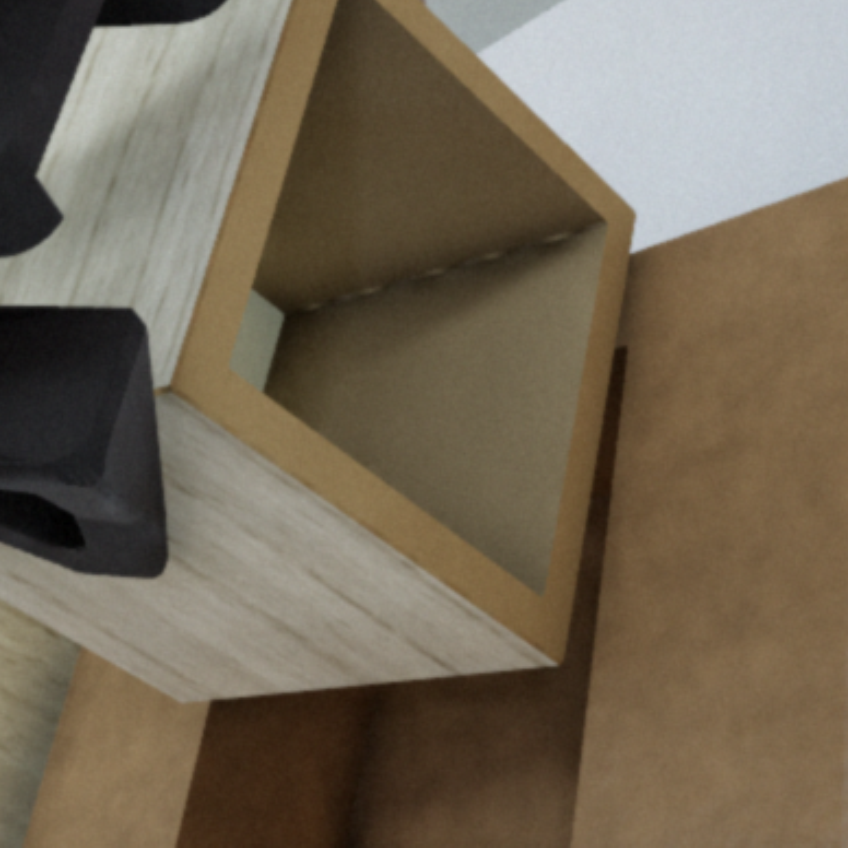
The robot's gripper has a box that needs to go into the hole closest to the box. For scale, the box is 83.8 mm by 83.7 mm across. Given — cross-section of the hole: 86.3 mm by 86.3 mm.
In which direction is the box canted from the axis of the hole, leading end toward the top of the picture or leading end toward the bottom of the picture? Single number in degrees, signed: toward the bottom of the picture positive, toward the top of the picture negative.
+1
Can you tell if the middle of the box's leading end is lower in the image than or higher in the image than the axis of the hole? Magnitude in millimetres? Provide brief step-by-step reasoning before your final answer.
Leading end at [407, 460], hole at [393, 626]
Gap along the axis ≈ 3.7 mm
Pushed straight in, it lands at [421, 470]
Its miss has a component of 144.9 px toward the top of the picture
Scale that way ≈ 5.89 px/mm
Offset = 144.9 / 5.89 = 24.6 mm
=> 24.6 mm higher
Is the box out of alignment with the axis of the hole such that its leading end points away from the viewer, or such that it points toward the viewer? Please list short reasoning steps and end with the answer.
If it were straight, the box would be seen about 53° from end-on
It's seen about 51° from end-on
Its tail end leans 53 - 51 = 2° toward the viewer, so its leading end points away from the viewer
=> Away
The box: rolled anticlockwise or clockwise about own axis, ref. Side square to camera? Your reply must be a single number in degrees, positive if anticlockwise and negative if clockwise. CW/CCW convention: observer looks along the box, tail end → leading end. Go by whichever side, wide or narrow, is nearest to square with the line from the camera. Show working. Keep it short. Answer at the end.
Across its leading end, its midline runs from [356, 687] to [452, 264]
Square to the camera, that would run from [263, 656] to [548, 269]
So it's rolled about 35° anticlockwise
=> +35
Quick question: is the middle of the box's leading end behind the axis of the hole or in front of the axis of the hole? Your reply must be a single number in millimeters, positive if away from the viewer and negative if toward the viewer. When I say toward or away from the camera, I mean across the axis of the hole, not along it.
+16.9
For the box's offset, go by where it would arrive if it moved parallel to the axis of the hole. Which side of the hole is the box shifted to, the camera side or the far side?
The far side, 16.9 mm.
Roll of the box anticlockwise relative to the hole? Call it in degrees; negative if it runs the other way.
-3
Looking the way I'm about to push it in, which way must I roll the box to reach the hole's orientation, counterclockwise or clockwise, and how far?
Counterclockwise, 3°.
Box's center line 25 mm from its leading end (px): [314, 390]
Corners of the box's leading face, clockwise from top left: [293, 309], [638, 211], [565, 666], [181, 704]
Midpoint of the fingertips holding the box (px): [200, 315]
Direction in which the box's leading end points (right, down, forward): [0.64, 0.54, 0.55]
